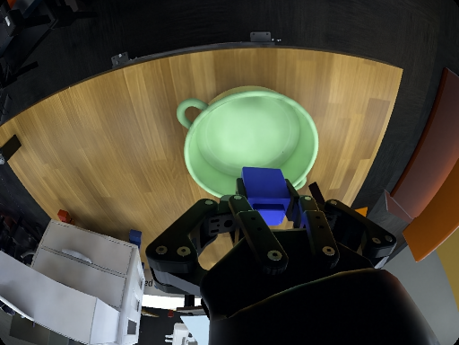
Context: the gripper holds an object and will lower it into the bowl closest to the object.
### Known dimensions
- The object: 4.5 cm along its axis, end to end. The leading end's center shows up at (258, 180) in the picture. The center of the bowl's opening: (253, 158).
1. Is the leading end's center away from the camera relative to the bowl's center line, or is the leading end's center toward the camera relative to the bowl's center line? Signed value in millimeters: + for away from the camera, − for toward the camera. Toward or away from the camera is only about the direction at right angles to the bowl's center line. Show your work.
Leading end at (258, 180), bowl at (253, 158)
Gap along the axis ≈ 42.9 mm
Pushed straight in, it lands at (253, 153)
Its miss has a component of 5.4 px toward the camera
Scale that way ≈ 0.71 px/mm
Offset = 5.4 / 0.71 = 7.6 mm
So: -7.6
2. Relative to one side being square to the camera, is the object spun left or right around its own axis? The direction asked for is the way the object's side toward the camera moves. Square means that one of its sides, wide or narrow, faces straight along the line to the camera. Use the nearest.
right
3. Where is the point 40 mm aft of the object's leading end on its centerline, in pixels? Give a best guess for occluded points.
(266, 213)
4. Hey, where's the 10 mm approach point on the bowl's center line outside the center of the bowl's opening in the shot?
(254, 164)
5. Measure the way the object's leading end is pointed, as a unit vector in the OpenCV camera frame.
[-0.03, -0.60, 0.80]
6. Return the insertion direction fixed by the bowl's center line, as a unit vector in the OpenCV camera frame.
[-0.04, -0.67, 0.74]
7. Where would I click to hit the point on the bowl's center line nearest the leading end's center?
(259, 186)
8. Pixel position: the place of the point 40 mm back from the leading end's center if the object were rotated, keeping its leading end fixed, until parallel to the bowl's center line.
(265, 215)
